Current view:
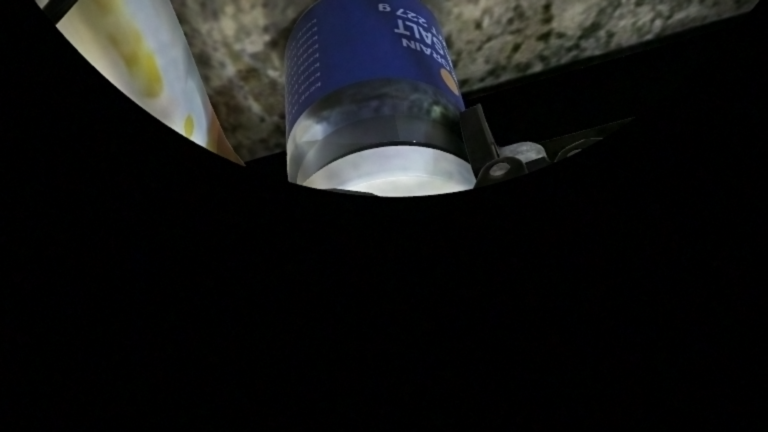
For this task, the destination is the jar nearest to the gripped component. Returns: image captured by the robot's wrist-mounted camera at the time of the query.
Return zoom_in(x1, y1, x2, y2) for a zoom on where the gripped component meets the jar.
zoom_in(160, 62, 530, 432)
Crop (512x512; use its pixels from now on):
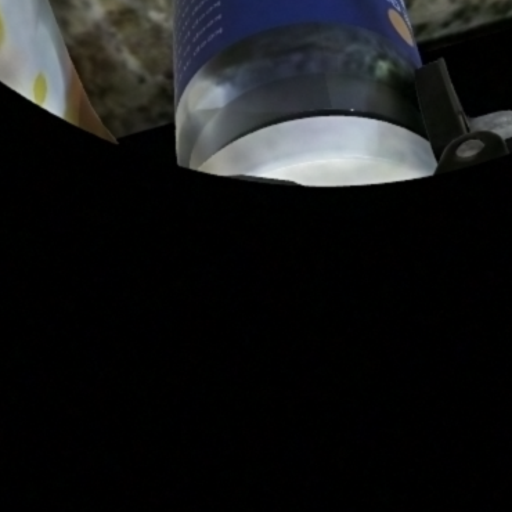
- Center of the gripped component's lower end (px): x=320, y=224
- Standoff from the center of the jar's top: 6.3 mm
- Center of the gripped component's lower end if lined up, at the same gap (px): x=321, y=222
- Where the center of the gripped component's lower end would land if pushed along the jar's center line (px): x=316, y=203
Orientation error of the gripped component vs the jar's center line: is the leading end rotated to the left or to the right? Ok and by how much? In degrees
Right, 1°
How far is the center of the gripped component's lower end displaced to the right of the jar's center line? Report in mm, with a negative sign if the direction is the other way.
-0.4
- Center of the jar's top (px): x=317, y=201
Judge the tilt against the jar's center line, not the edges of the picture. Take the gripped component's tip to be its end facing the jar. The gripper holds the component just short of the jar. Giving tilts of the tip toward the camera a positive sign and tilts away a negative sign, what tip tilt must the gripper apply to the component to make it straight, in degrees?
+3°
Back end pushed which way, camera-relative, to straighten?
Away from the camera.
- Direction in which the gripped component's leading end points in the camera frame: [-0.11, -0.73, 0.67]
